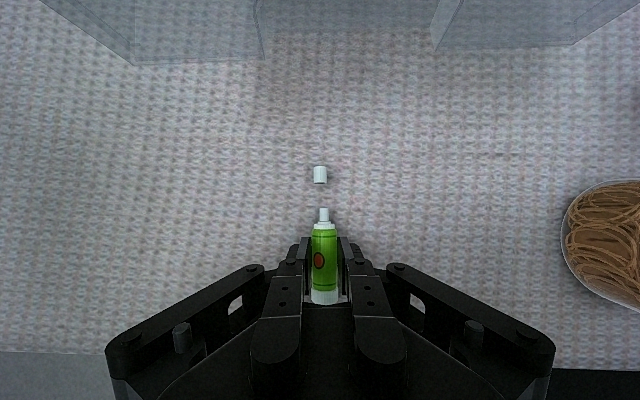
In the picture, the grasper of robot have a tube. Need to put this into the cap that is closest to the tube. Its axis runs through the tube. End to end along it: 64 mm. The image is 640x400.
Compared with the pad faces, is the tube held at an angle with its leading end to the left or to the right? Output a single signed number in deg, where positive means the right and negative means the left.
0

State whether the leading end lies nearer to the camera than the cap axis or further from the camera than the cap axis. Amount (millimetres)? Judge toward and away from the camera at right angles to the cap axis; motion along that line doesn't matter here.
Hard to tell from this view: somewhere between 20.0 mm nearer and 7.0 mm further. I'd look again from closer, or from another side.

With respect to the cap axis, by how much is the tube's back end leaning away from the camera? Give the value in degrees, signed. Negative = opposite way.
0
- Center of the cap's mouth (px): [320, 183]
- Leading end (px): [324, 208]
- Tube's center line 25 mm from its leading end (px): [324, 243]
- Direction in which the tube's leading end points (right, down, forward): [-0.01, -1.00, 0.04]
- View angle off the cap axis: 84 deg
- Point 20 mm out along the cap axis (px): [320, 211]
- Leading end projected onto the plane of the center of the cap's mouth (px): [323, 183]
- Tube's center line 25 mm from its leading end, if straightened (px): [324, 243]
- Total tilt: 0 deg
